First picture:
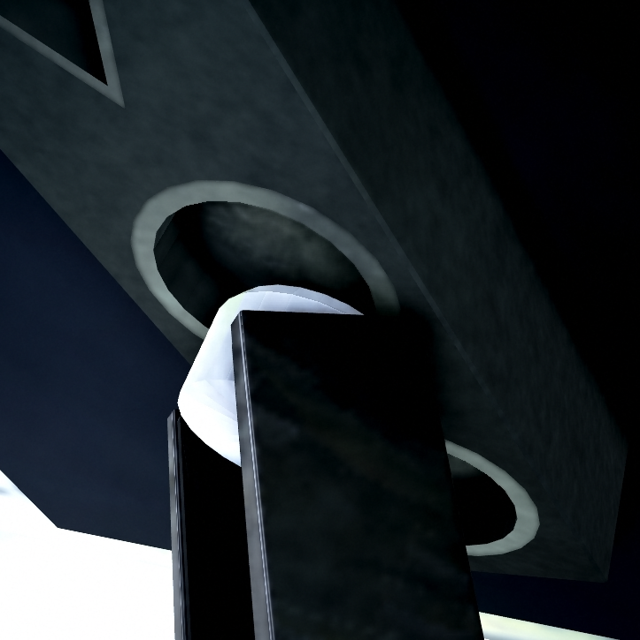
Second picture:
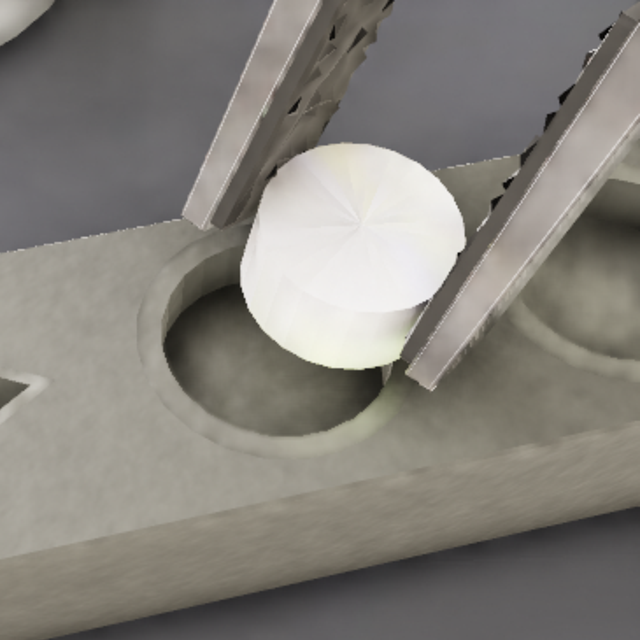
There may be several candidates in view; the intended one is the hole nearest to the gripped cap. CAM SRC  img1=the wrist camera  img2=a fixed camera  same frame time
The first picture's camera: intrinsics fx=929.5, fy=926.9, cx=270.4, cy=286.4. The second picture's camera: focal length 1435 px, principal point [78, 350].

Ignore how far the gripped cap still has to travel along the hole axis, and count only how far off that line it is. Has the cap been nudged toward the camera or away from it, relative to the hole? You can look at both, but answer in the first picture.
Away from it

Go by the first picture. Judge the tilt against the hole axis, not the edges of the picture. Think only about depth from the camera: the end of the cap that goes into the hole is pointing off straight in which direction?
Toward the camera

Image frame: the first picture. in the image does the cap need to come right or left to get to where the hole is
left

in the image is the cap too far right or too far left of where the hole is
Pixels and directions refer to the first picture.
too far right

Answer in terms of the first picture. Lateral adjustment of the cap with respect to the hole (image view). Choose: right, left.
Left
